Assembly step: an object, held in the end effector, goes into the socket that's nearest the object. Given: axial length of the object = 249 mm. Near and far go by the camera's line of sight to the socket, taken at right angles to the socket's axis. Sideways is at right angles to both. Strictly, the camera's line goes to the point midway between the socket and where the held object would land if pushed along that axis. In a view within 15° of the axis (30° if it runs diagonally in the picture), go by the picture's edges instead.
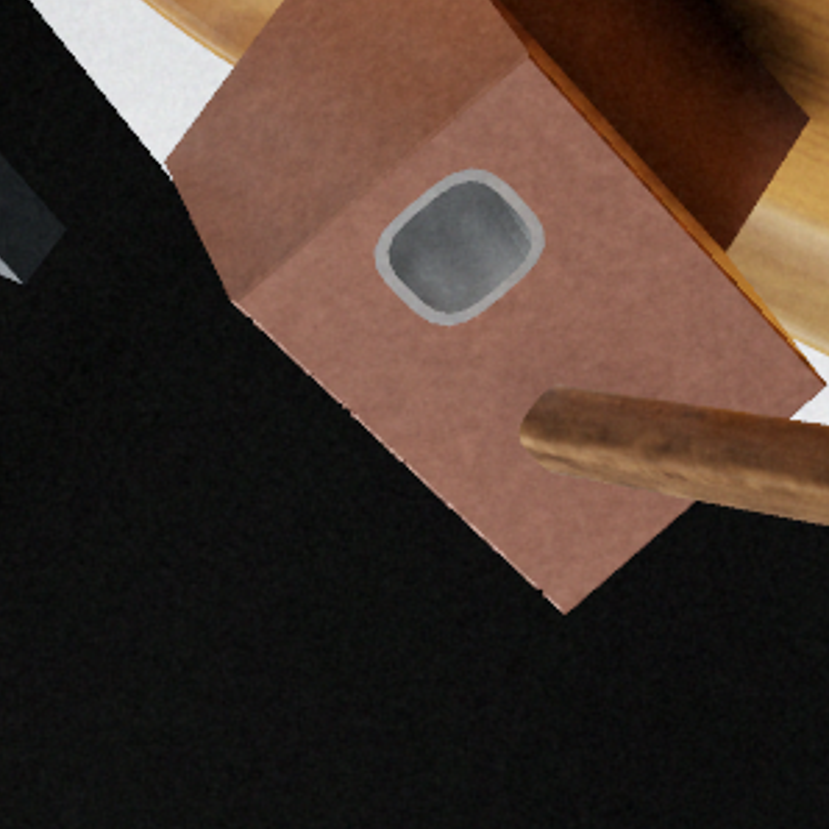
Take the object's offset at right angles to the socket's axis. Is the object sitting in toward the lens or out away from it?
in

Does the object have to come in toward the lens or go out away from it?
out

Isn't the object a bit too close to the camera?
Yes

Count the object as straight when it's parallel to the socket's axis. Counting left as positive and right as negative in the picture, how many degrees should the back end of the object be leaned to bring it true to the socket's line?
21°

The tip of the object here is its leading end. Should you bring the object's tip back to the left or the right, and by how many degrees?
The right, 21°

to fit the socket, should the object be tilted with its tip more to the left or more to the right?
right

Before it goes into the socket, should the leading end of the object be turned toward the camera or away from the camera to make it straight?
toward

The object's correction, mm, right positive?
1.4 mm

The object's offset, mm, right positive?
-1.4 mm
